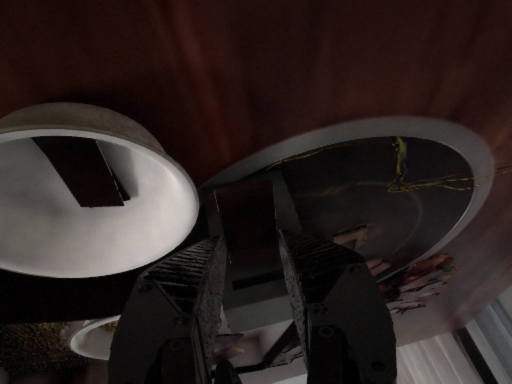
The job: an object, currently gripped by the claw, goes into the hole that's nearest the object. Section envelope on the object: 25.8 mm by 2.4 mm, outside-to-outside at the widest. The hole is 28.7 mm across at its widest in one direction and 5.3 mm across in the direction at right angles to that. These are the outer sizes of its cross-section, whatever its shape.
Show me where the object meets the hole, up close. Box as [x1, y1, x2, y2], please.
[170, 130, 360, 320]
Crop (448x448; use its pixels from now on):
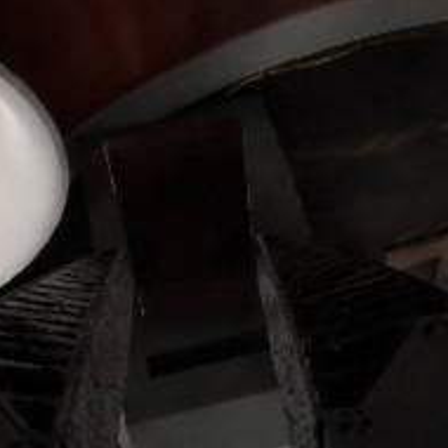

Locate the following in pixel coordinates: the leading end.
(200, 309)

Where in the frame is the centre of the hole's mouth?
(210, 352)

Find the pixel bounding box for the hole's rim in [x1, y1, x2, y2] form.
[144, 326, 275, 378]

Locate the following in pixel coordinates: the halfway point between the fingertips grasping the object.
(193, 258)

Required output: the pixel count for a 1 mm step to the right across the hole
4.5

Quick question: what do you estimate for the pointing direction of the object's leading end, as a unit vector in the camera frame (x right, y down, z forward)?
[0.08, 0.71, 0.70]

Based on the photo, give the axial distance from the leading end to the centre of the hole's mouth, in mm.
3 mm

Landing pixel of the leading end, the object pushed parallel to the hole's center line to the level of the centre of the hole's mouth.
(201, 314)

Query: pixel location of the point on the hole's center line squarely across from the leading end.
(209, 347)

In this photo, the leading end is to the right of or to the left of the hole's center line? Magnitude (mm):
left, 1 mm

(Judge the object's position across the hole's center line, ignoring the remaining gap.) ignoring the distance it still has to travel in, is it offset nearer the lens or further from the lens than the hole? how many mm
further from the lens, 9 mm

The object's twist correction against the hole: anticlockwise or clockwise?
The twist correction is anticlockwise.

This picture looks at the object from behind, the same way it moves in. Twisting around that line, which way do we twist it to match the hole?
Counterclockwise.

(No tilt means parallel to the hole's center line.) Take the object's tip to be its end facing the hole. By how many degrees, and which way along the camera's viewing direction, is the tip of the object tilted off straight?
8.2° toward the camera

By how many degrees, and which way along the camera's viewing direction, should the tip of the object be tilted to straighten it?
8.2° away from the camera

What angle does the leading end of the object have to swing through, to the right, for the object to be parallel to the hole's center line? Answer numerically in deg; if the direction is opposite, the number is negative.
-0.7

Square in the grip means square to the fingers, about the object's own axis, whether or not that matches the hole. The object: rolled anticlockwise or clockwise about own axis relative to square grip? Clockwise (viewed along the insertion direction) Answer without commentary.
anticlockwise
